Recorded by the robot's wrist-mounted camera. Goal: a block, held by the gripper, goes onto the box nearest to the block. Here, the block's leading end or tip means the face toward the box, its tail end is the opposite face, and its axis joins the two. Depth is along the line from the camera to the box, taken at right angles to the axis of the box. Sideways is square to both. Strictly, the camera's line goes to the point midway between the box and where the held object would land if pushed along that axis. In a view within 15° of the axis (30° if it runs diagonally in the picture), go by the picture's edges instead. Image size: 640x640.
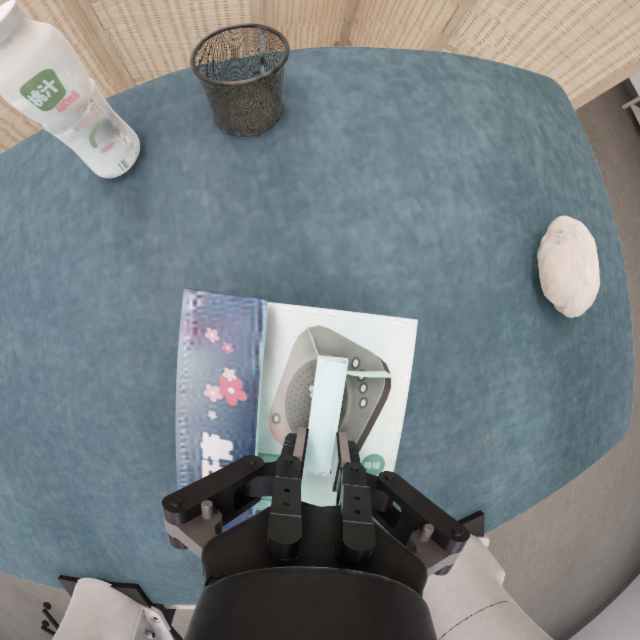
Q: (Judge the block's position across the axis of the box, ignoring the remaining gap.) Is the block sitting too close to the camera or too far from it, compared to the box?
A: Too close

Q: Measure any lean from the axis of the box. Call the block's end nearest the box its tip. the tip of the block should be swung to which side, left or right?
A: left

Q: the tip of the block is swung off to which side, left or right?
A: right

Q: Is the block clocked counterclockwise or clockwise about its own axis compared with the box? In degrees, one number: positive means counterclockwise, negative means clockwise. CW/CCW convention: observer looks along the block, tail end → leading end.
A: -0.7
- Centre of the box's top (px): (332, 423)
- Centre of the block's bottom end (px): (324, 417)
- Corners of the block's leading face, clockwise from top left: (318, 354), (347, 358), (329, 471), (302, 468)
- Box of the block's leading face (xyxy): [302, 354, 347, 471]
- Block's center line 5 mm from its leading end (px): (324, 419)
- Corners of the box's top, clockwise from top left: (266, 300), (418, 319), (384, 514), (248, 510)
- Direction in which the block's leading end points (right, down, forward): [0.00, -0.02, 1.00]
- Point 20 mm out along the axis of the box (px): (337, 433)
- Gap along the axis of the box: 18.2 mm
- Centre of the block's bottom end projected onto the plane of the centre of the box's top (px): (320, 409)
